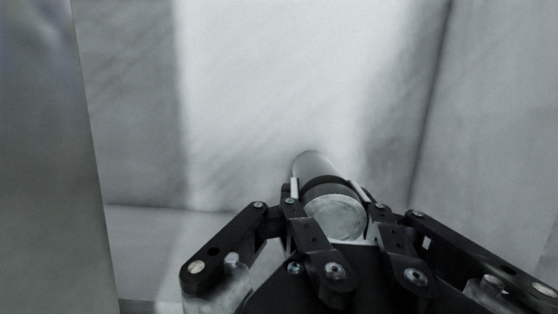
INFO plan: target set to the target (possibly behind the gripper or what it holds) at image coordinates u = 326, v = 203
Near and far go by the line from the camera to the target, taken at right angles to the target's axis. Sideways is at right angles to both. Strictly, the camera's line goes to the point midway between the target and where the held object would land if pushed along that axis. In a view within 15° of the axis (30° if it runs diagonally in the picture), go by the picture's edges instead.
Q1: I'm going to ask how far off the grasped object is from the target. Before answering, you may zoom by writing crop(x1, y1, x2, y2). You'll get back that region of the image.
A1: crop(260, 130, 380, 250)
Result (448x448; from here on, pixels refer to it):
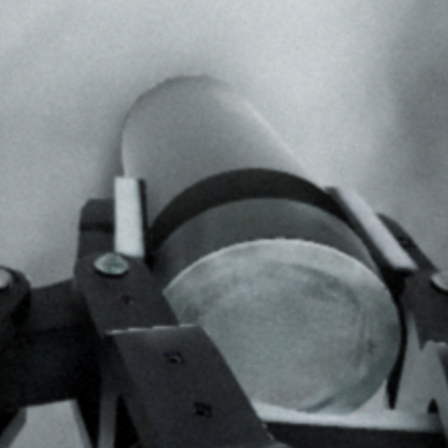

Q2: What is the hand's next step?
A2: Swing the grasped object's rear end 6° to the right and 9° nearer to the camera, pivoting on its leading end. Move the grasped object 2 mm nearer to the camera. Then push it straight on.

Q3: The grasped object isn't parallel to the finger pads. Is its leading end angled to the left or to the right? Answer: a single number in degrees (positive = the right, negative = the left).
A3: 1
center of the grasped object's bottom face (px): (257, 296)
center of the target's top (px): (248, 273)
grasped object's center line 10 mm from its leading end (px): (267, 334)
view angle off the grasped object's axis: 39°
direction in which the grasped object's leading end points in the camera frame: [0.06, -0.40, 0.92]
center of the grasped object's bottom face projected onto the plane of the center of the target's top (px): (252, 284)
